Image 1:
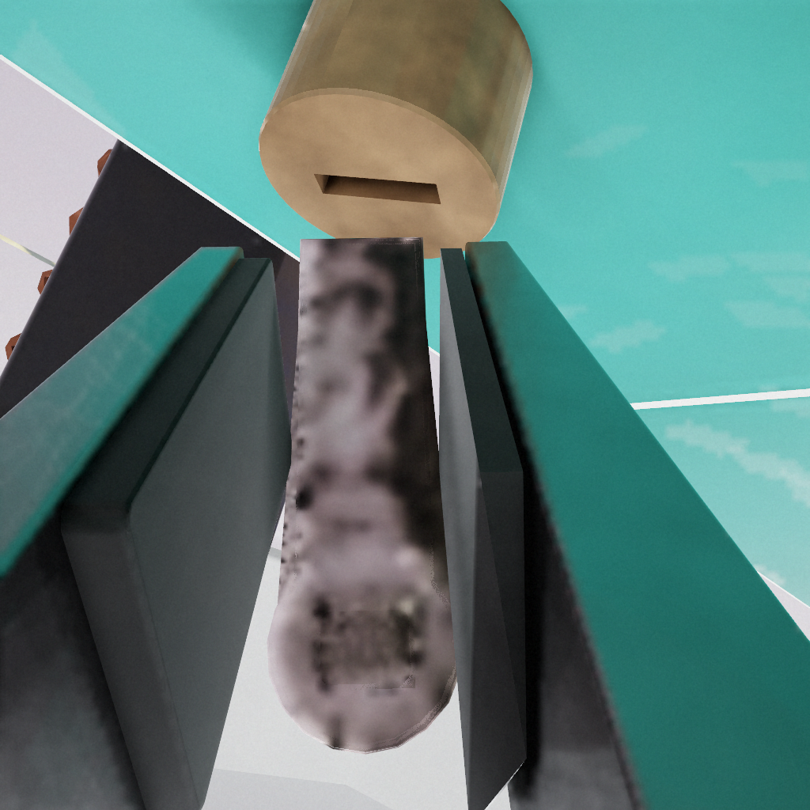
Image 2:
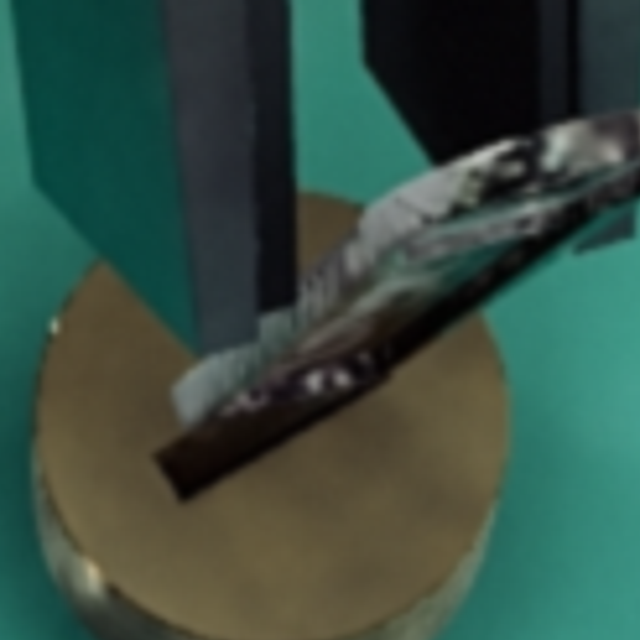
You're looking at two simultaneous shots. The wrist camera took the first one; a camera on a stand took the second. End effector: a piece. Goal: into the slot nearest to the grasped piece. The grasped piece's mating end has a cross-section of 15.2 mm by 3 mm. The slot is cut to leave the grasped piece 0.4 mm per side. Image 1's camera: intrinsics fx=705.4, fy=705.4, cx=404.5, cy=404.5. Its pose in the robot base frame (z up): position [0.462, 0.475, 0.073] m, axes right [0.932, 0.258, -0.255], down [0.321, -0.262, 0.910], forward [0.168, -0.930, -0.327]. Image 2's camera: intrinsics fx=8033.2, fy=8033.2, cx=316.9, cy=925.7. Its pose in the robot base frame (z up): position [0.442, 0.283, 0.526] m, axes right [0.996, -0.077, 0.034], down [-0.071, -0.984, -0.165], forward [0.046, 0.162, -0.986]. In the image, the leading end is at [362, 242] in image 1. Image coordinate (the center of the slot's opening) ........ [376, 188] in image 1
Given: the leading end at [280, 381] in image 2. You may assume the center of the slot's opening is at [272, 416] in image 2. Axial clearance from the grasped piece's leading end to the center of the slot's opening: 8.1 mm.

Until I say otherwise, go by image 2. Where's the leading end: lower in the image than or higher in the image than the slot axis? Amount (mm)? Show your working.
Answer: Leading end at [280, 381], slot at [272, 416]
Gap along the axis ≈ 8.1 mm
Pushed straight in, it lands at [276, 410]
Its miss has a component of 6.1 px up in the image
Scale that way ≈ 15.12 px/mm
Offset = 6.1 / 15.12 = 0.4 mm
=> Higher, 0.4 mm
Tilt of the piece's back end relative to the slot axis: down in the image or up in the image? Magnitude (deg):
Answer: Up, 1°
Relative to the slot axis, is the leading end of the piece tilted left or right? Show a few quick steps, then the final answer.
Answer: Leading end at [280, 381]
50 mm back along its center line: [551, 171]
If it were straight, that would be at [306, 179]
The difference has a component of 246.9 px right
At about 17.34 px/mm, that's 246.9 / 17.34 = 14.2 mm
Its back end leans asin(14.2 / 50) = 16° that way, so its leading end points left
=> Left
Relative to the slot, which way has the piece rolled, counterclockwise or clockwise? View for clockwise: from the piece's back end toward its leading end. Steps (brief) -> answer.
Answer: Across its leading end, its midline runs from [273, 359] to [287, 403]
Matched to the slot, that would run from [268, 361] to [292, 401]
So it's rolled about 13° clockwise
=> Clockwise
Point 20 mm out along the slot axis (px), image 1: [330, 329]
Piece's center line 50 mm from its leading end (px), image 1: [365, 687]
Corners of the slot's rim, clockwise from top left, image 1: [313, 173], [436, 184], [441, 204], [322, 193]
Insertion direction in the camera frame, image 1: [0.26, -0.91, 0.33]
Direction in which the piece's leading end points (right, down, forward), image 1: [-0.02, -0.96, 0.27]
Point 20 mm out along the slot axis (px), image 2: [281, 343]
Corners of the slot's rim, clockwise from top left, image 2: [151, 454], [362, 329], [393, 378], [181, 503]
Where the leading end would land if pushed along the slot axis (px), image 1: [380, 188]
